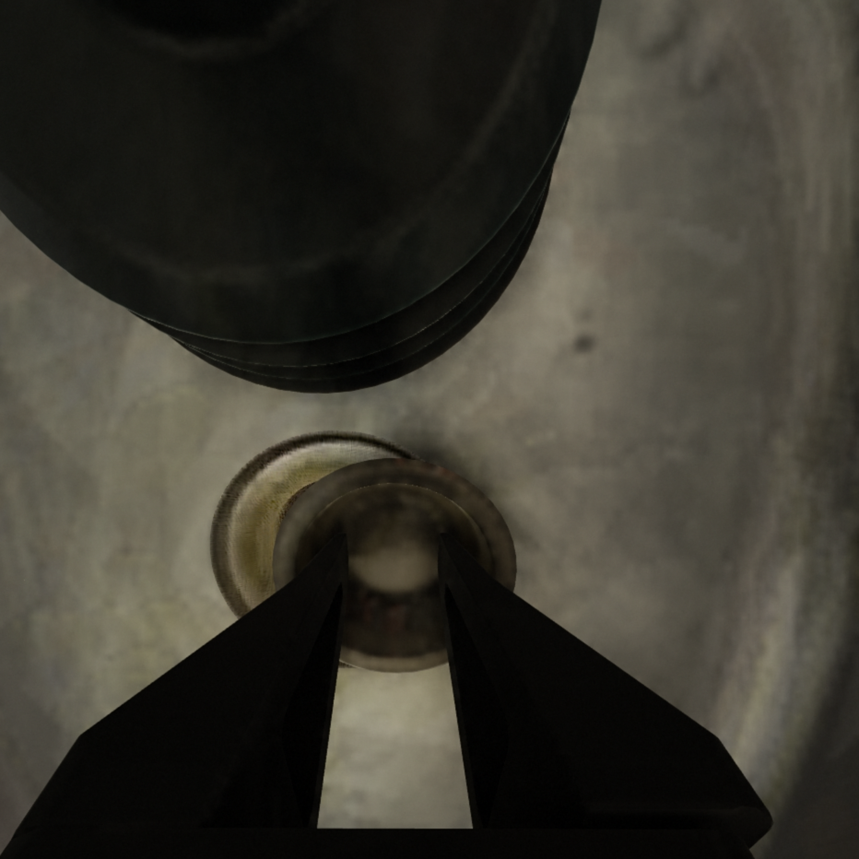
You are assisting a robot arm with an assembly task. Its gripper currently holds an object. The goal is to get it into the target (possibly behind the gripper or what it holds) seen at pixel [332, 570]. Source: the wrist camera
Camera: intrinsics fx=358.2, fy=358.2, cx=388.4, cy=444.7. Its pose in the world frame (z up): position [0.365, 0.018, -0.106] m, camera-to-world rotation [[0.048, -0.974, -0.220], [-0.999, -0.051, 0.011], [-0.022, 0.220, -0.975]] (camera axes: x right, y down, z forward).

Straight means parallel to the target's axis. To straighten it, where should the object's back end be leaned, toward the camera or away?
It should be leaned toward the camera.

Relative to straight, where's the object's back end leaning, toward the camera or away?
It's leaning away from the camera.

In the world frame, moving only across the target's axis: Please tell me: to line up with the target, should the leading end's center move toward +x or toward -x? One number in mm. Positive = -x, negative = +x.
12.9

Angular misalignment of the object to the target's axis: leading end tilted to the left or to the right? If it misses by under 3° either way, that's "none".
none

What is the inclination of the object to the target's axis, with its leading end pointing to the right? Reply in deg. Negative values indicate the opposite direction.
0.1

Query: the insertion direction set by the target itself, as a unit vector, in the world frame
[0.00, 0.00, -1.00]

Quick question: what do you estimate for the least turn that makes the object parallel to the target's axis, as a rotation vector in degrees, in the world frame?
[0, 2, 0]

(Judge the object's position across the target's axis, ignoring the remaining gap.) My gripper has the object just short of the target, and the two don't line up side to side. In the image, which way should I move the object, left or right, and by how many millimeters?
Left, 19.2 mm

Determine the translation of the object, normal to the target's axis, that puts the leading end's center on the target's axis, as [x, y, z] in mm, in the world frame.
[-12.9, 21.0, 0.0]

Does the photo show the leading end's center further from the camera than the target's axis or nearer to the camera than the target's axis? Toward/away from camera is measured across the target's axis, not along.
Nearer

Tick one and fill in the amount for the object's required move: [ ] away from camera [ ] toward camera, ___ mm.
Away from camera, 15.5 mm

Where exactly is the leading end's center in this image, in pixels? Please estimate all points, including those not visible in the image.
[394, 544]

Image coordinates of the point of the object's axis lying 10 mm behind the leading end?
[393, 561]

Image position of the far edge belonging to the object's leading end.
[383, 597]

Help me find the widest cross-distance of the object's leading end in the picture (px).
126

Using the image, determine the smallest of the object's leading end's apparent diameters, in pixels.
112

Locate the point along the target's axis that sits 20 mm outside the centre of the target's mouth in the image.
[319, 608]

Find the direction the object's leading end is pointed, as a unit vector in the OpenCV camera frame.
[0.03, -0.25, 0.97]

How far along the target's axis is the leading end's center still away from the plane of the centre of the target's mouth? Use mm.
3.3 mm

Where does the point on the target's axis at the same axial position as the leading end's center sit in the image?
[330, 575]

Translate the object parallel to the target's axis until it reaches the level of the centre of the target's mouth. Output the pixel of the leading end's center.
[394, 539]

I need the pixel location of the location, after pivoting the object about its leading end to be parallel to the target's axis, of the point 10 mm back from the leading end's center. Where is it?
[393, 560]
